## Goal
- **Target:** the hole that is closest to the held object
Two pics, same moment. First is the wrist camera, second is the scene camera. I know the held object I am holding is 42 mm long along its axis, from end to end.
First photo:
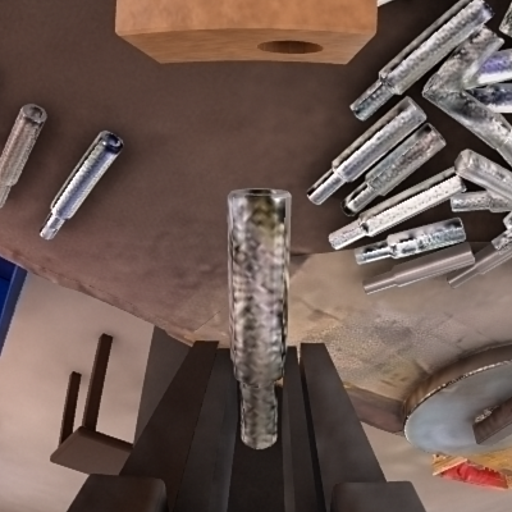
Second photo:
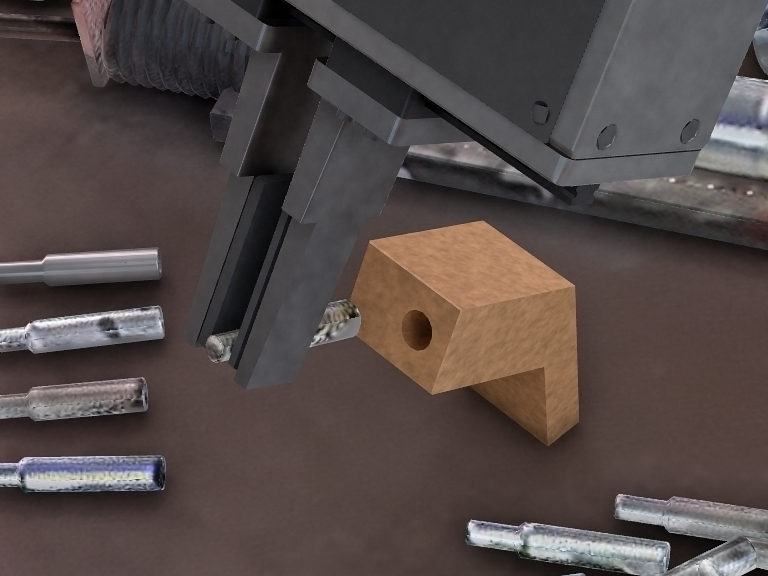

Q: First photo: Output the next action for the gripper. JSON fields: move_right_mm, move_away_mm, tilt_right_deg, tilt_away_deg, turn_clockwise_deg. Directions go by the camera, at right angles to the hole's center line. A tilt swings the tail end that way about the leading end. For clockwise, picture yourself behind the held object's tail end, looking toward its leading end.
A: {"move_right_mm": 3.8, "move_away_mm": 4.7, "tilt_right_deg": 0, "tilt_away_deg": -1, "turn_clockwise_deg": 0}
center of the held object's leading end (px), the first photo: [259, 191]
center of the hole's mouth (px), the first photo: [290, 47]
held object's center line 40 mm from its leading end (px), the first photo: [259, 430]
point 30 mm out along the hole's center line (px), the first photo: [284, 243]
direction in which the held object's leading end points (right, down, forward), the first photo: [0.02, -0.91, -0.42]
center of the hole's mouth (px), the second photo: [416, 330]
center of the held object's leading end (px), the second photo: [348, 318]
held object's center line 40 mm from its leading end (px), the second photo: [220, 347]
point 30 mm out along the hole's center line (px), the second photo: [327, 349]
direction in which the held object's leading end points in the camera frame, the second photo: [0.68, -0.15, 0.71]
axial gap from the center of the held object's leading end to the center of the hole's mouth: 21.6 mm
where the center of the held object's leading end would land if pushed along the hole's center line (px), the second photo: [411, 305]
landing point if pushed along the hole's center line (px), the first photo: [263, 40]
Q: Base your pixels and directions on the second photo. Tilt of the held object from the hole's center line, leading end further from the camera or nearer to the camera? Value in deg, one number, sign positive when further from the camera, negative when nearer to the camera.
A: 0
